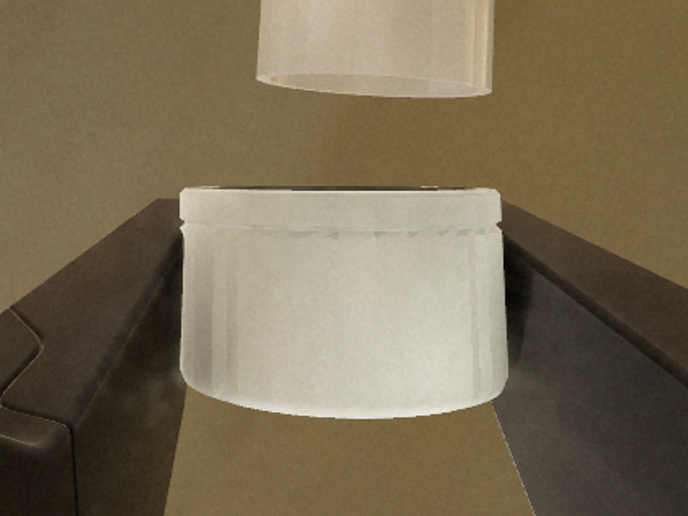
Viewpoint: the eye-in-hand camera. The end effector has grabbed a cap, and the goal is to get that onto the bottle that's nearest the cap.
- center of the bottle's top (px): x=371, y=86
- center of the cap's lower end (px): x=336, y=188
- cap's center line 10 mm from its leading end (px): x=338, y=287
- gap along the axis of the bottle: 11.0 mm
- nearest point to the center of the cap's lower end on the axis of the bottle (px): x=366, y=190
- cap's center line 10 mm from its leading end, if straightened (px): x=331, y=287
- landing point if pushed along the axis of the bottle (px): x=342, y=82
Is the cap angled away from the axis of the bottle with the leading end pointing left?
yes
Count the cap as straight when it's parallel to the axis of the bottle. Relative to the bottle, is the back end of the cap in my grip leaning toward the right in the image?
Yes
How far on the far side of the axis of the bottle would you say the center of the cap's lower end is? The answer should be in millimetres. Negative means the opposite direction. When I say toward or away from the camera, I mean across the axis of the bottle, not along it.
-2.5
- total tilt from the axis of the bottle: 4 deg
